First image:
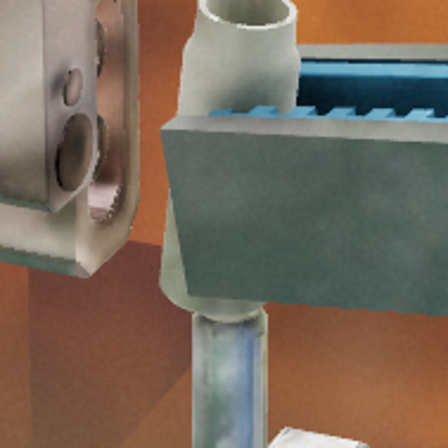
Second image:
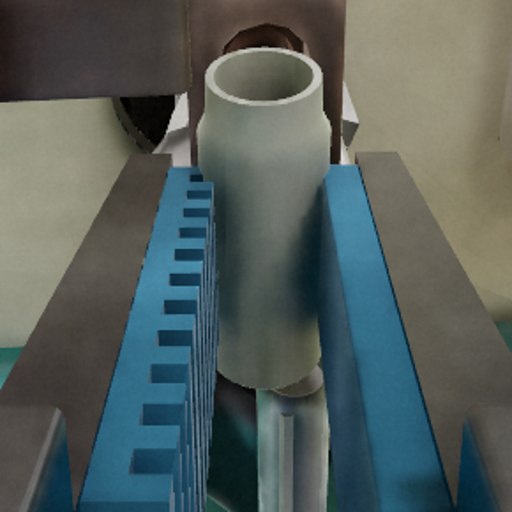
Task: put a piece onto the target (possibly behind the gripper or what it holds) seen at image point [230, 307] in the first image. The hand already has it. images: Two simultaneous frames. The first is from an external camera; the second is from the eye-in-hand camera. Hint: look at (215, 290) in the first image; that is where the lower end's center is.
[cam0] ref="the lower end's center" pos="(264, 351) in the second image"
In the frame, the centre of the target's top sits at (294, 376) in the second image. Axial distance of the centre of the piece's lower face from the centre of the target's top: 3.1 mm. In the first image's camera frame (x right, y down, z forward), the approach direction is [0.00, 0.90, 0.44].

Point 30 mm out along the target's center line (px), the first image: (230, 25)
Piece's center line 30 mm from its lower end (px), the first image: (247, 12)
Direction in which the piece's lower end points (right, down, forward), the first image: [-0.10, 0.87, 0.48]
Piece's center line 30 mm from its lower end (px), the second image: (263, 80)
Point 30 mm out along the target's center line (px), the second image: (297, 97)
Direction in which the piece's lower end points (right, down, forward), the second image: [0.02, 0.76, 0.65]
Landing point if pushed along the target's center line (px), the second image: (265, 375)
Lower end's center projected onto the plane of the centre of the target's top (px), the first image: (215, 318)
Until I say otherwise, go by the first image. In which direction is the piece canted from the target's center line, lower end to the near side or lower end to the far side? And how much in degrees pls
Far side, 2.8°
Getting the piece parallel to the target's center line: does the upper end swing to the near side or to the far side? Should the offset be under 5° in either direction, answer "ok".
ok
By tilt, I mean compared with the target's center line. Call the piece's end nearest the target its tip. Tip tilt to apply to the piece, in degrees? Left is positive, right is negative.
-5.6°
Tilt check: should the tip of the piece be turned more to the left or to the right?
right
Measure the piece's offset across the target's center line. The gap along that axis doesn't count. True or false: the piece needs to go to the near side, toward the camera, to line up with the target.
False
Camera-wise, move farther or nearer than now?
Farther
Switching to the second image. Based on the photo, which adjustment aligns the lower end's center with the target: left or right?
Right
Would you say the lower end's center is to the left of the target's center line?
Yes
